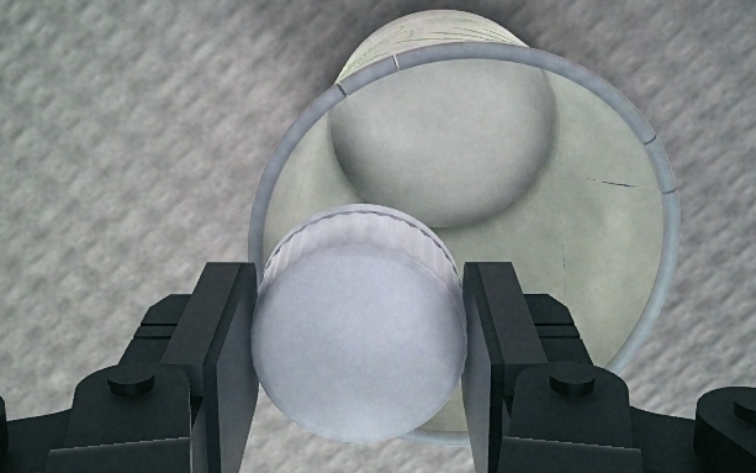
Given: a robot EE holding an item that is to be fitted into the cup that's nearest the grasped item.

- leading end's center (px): [361, 300]
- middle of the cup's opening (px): [468, 260]
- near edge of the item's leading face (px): [353, 203]
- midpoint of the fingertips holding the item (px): [359, 340]
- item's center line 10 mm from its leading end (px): [359, 325]
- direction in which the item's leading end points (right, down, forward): [0.00, -0.27, 0.96]
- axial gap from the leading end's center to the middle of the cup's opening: 10.7 mm
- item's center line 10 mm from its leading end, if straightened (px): [360, 330]
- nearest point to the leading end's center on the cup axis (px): [473, 289]
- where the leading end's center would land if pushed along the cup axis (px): [362, 270]
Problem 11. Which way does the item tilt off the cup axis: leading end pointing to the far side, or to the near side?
far side
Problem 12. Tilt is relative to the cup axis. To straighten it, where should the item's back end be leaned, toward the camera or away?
It should be leaned away from the camera.
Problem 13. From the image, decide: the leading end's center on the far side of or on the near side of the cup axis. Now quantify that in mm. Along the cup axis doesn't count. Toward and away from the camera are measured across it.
0.7 mm to the far side
